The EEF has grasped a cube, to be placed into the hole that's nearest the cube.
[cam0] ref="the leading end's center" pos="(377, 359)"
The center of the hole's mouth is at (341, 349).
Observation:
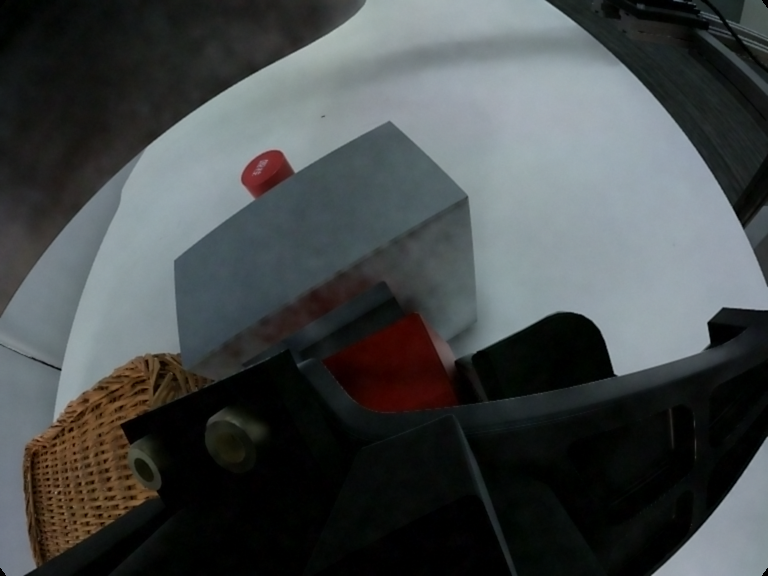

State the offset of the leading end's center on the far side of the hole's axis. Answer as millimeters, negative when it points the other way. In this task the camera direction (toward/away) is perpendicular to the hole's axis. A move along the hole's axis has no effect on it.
13.9
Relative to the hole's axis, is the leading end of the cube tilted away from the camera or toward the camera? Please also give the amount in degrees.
Toward, 2°
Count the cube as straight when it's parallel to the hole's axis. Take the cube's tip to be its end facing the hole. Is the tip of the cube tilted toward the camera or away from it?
toward
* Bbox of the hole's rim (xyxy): [239, 279, 417, 392]
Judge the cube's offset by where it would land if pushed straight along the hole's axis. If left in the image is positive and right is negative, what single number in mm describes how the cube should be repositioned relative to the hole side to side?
+10.6 mm
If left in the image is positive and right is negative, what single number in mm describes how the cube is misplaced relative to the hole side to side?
-10.6 mm
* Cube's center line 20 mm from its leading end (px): (396, 407)
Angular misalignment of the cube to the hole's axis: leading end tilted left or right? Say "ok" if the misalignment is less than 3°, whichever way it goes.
Right
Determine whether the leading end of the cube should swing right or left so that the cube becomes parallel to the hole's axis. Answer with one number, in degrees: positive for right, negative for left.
-5
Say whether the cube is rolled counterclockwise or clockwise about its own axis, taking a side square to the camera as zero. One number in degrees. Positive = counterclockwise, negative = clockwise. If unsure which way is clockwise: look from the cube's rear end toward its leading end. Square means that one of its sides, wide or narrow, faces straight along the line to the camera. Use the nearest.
18
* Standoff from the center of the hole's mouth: 4.0 mm
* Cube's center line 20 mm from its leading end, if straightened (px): (401, 405)
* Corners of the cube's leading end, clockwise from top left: (288, 376), (416, 309), (448, 343), (353, 390)
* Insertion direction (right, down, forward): [-0.43, -0.75, 0.51]
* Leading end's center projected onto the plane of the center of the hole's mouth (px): (373, 350)
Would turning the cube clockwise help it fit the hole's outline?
Yes.
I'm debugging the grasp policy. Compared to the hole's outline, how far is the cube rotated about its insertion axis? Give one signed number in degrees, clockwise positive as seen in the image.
-7°
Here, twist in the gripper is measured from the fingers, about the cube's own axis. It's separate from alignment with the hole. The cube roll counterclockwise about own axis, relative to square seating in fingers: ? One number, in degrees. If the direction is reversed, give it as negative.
7
